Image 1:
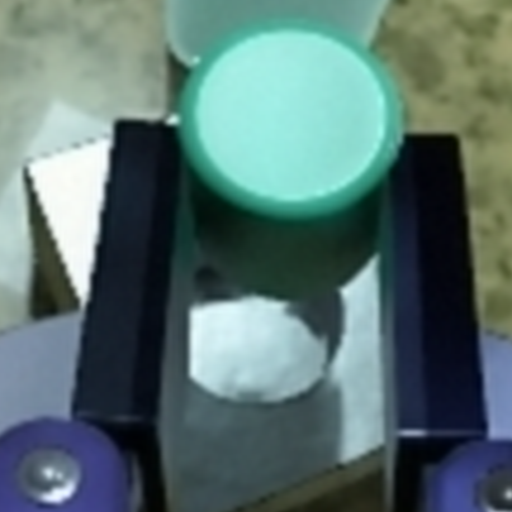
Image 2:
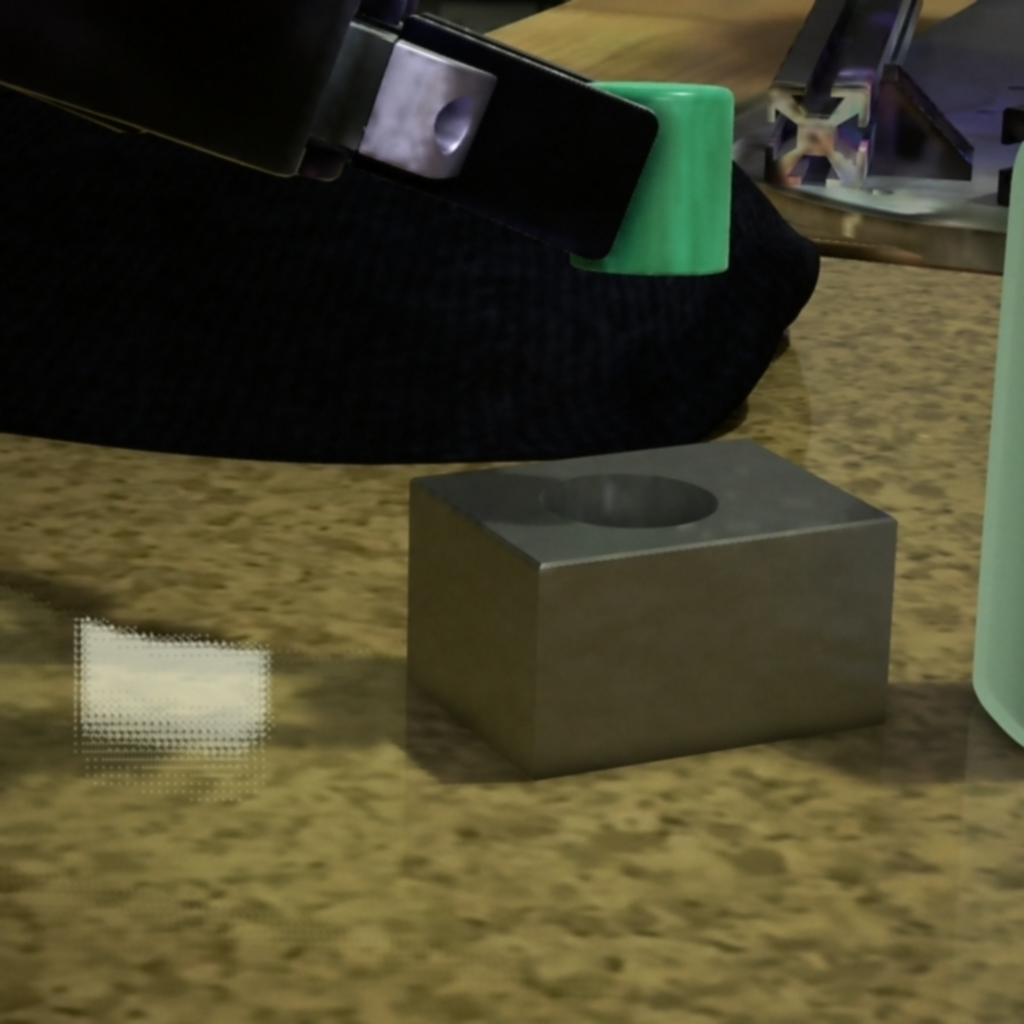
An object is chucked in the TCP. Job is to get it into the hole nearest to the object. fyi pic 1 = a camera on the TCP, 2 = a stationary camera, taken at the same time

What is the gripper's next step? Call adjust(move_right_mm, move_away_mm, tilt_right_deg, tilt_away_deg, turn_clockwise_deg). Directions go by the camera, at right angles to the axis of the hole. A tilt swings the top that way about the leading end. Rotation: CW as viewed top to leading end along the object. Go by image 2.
adjust(-1.6, 0.0, 0, -8, 0)
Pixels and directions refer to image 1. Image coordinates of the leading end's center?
(288, 211)
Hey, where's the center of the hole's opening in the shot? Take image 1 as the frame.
(252, 312)
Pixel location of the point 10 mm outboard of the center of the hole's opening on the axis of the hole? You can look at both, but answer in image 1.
(261, 290)
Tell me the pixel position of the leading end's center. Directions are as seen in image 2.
(648, 267)
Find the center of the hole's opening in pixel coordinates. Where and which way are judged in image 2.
(629, 500)
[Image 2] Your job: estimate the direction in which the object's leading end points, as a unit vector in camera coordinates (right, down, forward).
[-0.03, 0.99, 0.17]
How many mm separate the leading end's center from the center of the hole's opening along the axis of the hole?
34.6 mm
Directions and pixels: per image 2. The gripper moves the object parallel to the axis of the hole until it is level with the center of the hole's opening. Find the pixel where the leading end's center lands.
(640, 500)
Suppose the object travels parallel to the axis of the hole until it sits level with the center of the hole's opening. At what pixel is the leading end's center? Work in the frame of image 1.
(253, 301)
